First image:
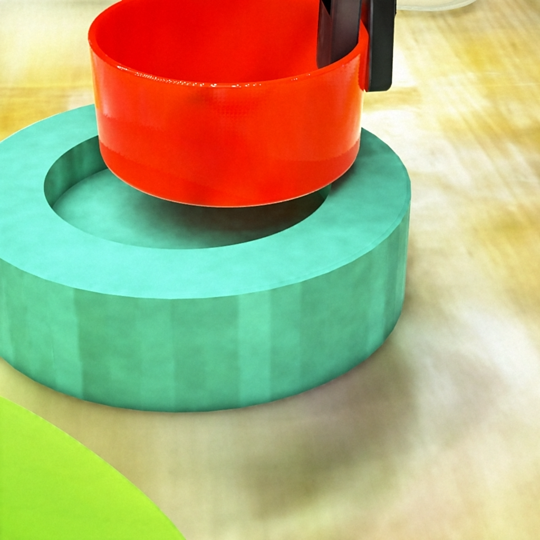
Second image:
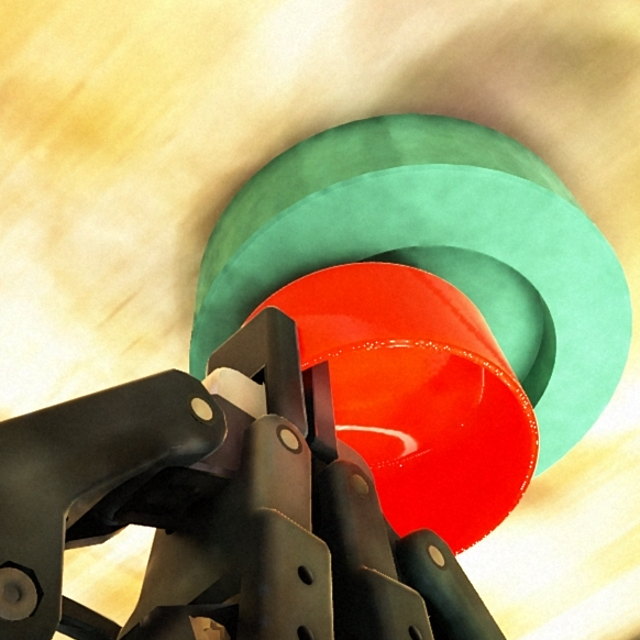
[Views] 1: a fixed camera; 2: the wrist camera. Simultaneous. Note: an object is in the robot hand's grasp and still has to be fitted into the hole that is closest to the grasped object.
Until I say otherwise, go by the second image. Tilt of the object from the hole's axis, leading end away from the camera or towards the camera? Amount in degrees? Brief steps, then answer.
If it were straight, the object would be seen about 40° from end-on
It's seen about 39° from end-on
Its tail end leans 40 - 39 = 1° towards the camera, so its leading end points away from the camera
Answer: 1° away
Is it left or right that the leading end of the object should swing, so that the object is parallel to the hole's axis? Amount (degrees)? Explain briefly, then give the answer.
Leading end at (360, 376)
30 mm back along its center line: (378, 458)
If it were straight, that would be at (375, 460)
The difference has a component of 3.1 px right
At about 4.37 px/mm, that's 3.1 / 4.37 = 0.7 mm
Its tail end leans asin(0.7 / 30) = 1° that way, so its leading end points left
Answer: 1° right
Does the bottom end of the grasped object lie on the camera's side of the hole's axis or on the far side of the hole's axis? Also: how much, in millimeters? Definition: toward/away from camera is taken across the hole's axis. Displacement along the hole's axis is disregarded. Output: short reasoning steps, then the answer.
The second image: leading end at (360, 376), hole at (417, 369)
The first image: leading end at (230, 146), hole at (188, 177)
Let g be the gap along the axis, d the offset away from the second image's camera, and s the offset to the right in the second image
s ≈ -15.0 mm
In the second image it looks -2.1 mm out along the axis: 0.65 g + 0.76 d + 0.04 s = -2.1
In the first image it looks 11.8 mm across the axis (right is positive): -0.87 d - 0.49 s = 11.8
Solving: g = 3.7 mm, d = -5.1 mm
Answer: 5.1 mm to the camera's side
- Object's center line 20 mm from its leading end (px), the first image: (229, 79)
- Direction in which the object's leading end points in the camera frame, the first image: [0.00, 0.84, 0.54]
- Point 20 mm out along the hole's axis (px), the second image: (431, 420)
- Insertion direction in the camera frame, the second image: [-0.12, -0.51, 0.85]
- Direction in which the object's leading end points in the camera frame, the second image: [-0.15, -0.49, 0.86]
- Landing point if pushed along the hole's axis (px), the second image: (359, 367)
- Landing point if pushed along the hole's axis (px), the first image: (230, 159)
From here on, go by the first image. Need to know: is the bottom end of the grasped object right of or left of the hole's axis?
Right
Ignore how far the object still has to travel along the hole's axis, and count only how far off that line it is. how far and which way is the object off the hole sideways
11.6 mm right
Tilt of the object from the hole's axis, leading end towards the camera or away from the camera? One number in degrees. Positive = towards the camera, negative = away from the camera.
-1
